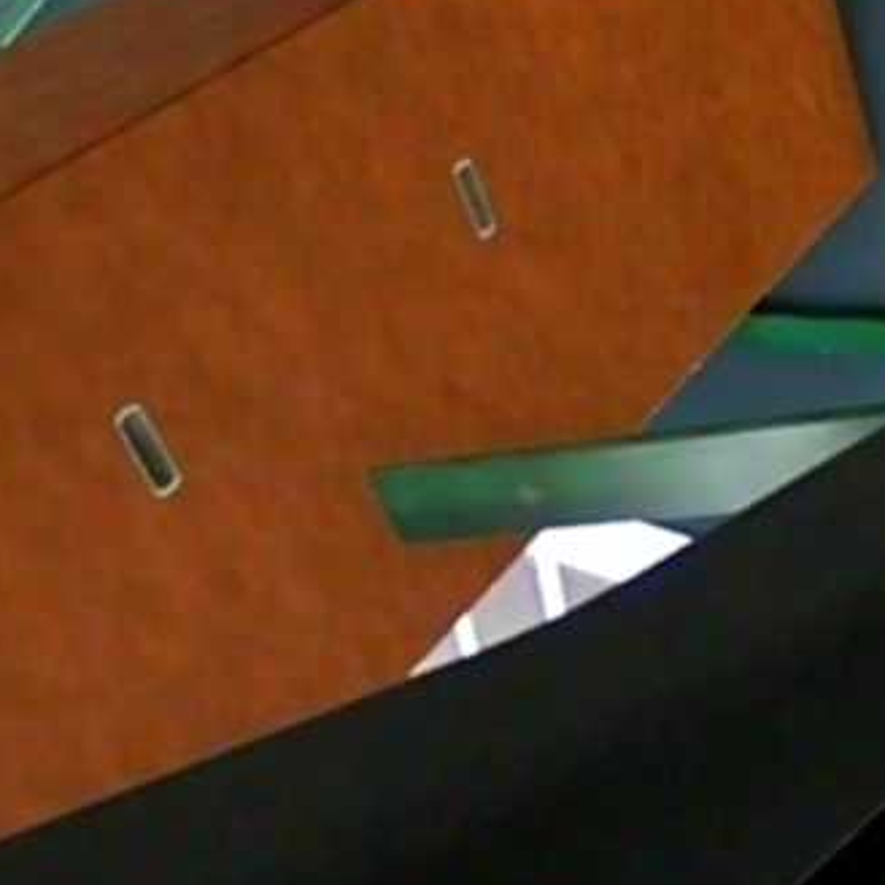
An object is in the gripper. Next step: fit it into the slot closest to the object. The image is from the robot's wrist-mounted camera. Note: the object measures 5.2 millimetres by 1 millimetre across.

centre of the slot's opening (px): (148,450)
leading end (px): (388,506)
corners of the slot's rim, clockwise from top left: (116,422), (137,406), (178,478), (158,494)
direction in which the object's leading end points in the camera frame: [-0.90, 0.14, 0.40]
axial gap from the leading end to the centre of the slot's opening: 22.6 mm
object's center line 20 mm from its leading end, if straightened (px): (676,560)
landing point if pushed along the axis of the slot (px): (145,461)
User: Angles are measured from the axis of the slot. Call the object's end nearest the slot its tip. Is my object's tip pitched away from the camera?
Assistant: No.
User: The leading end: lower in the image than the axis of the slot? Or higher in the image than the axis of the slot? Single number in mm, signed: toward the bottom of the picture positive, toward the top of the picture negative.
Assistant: 0.7
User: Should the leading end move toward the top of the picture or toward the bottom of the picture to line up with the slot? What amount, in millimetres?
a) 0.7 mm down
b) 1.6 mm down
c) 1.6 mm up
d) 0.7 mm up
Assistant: d
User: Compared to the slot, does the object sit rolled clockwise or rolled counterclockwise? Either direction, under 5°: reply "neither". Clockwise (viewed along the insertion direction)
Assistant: neither
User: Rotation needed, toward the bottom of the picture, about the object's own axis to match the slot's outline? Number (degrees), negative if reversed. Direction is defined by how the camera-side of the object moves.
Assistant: 0
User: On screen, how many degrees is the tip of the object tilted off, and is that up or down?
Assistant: 13°, down
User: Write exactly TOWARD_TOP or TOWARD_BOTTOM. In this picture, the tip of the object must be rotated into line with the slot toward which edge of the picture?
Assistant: TOWARD_TOP
